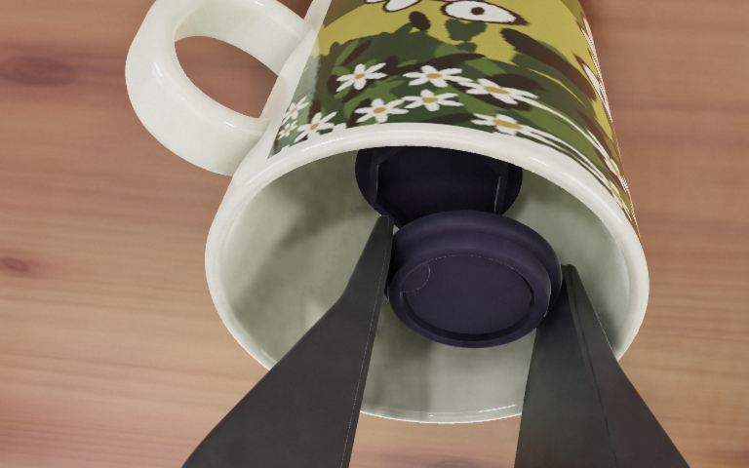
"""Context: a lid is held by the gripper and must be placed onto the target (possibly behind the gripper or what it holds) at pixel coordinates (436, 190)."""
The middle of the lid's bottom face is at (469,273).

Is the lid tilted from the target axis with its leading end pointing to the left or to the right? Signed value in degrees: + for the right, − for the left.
+1
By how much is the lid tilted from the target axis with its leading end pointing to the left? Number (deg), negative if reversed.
-1
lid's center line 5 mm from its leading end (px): (467,292)
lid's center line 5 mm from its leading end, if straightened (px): (468,292)
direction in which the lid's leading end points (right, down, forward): [0.13, -0.73, 0.67]
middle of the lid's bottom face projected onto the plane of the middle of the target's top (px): (472,209)
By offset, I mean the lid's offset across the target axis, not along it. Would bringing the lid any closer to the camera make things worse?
No
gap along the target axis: 18.2 mm
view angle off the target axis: 43 degrees
